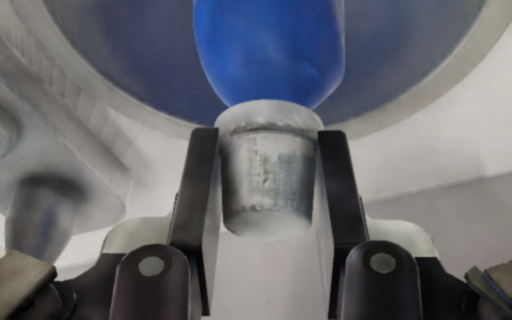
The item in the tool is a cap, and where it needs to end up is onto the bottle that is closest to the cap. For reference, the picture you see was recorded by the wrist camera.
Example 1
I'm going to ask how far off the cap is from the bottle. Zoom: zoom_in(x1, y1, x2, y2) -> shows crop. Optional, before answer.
zoom_in(120, 0, 420, 300)
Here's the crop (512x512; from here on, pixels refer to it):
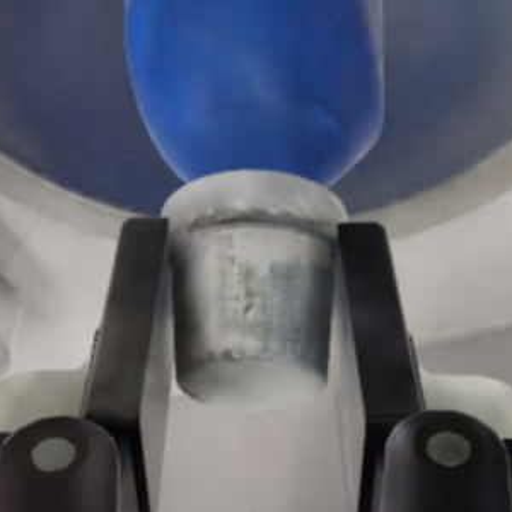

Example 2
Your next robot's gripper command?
Swing the cap's tail end 12° toward the viewer, pivoting on its leading end. Shift the cap 2.8 mm away from the viewer. Then push it straight on.
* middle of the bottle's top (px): [251, 147]
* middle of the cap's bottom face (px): [254, 219]
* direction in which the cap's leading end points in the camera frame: [0.02, -0.88, 0.47]
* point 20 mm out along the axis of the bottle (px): [247, 247]
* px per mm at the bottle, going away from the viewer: 4.9
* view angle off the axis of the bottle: 43°
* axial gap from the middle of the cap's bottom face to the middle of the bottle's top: 17.3 mm
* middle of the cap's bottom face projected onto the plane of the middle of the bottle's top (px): [256, 133]
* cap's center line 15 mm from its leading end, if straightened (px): [251, 305]
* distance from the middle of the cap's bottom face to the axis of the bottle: 2.9 mm
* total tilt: 12°
